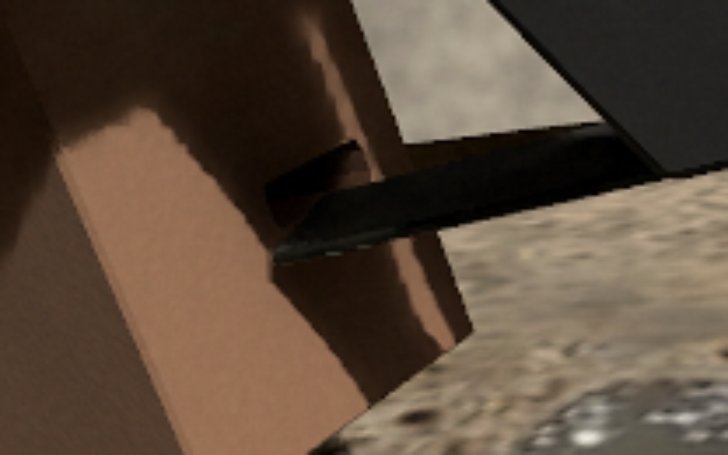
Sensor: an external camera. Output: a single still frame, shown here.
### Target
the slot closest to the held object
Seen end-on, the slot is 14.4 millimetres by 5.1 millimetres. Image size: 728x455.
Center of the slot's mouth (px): [320, 183]
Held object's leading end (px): [300, 230]
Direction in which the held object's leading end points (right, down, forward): [-0.83, 0.17, 0.54]
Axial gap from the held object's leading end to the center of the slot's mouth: 1 mm
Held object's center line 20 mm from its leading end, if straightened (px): [449, 206]
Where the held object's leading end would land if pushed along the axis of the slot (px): [291, 231]
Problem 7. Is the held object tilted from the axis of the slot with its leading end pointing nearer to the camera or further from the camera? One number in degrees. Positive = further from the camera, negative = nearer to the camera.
-4
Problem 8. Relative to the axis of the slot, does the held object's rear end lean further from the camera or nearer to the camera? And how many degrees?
4 degrees further
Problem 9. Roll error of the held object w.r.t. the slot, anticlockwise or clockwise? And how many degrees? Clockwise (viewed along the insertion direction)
14 degrees anticlockwise
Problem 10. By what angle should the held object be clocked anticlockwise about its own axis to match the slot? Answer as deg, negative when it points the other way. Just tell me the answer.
-14
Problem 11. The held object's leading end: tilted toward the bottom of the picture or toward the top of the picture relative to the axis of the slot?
Down
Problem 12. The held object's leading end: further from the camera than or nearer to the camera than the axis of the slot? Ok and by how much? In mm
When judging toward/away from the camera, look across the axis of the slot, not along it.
5 mm nearer
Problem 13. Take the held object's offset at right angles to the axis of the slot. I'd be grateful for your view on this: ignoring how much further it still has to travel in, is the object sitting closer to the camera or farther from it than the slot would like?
closer
